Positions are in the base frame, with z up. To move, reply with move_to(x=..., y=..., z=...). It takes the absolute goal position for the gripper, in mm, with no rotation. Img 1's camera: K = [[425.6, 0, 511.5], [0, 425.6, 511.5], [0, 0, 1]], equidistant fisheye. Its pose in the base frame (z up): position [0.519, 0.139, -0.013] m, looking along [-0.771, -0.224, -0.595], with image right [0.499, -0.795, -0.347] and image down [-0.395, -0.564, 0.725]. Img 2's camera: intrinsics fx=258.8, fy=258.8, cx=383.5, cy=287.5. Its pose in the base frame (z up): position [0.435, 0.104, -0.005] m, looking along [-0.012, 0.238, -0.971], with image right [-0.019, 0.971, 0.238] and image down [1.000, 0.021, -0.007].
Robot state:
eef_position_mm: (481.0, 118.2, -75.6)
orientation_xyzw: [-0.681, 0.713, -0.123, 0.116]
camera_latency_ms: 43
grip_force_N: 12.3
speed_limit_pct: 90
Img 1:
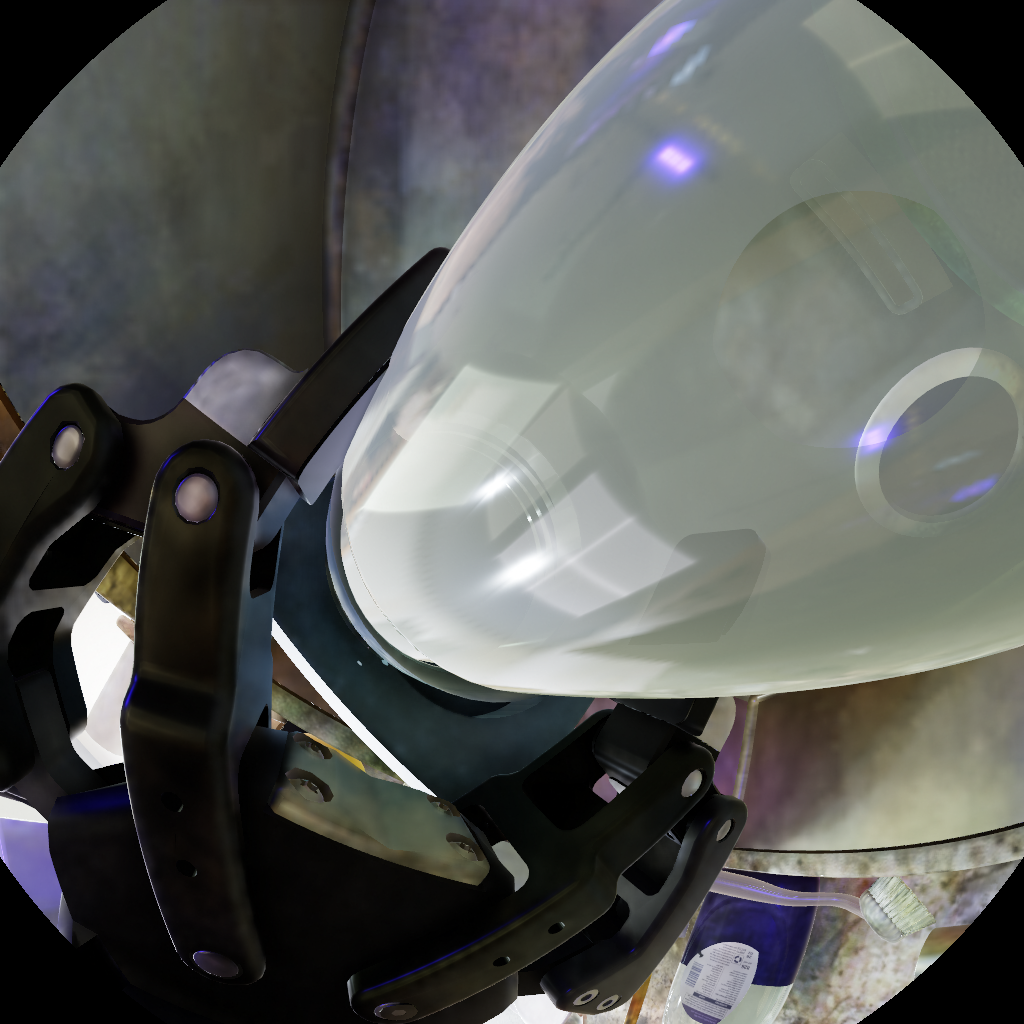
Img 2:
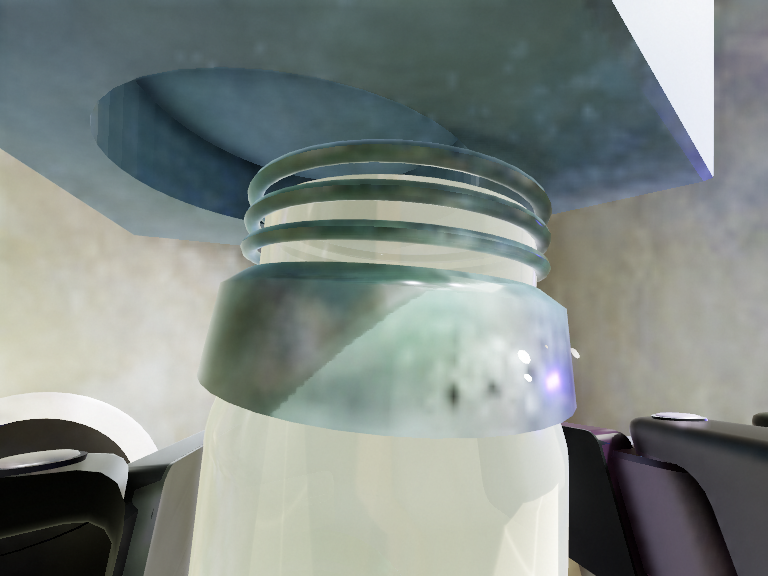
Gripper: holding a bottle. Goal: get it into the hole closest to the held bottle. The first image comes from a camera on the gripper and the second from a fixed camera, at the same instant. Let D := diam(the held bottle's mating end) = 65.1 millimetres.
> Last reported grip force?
12.3 N

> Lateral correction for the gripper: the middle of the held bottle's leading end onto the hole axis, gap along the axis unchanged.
move_to(x=481.0, y=100.3, z=-74.7)
